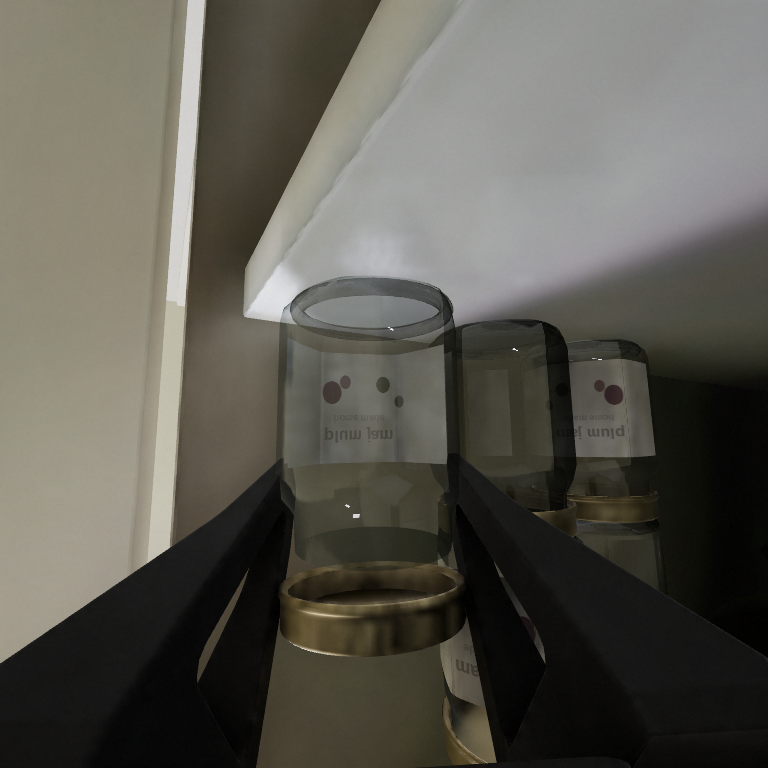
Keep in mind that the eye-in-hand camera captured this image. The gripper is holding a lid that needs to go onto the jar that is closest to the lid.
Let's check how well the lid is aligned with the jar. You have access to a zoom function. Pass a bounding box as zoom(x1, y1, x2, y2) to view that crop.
zoom(200, 440, 470, 710)
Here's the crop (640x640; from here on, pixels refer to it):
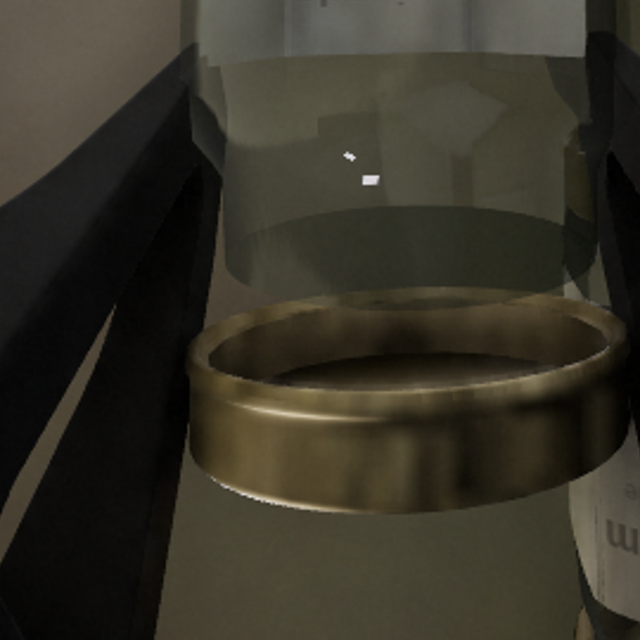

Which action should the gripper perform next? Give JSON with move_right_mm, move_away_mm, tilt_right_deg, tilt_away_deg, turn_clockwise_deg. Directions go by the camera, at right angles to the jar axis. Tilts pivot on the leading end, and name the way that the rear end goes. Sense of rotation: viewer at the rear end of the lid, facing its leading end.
{"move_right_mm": 0.3, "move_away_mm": 0.5, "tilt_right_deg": -1, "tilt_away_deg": 7, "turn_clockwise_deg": 0}

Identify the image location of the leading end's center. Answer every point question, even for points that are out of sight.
[409, 327]

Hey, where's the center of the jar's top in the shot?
[411, 248]

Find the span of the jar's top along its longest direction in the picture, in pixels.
372

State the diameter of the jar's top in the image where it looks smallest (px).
106

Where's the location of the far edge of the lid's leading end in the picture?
[409, 286]

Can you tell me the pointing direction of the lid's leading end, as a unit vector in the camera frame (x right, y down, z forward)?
[-0.03, -0.97, 0.26]

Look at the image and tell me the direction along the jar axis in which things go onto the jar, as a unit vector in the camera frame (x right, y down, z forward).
[-0.01, -0.99, 0.14]

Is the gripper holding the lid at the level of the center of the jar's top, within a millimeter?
No

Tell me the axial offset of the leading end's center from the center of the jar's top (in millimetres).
8.3

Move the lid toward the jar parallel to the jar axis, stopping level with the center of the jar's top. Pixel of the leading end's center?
[409, 249]
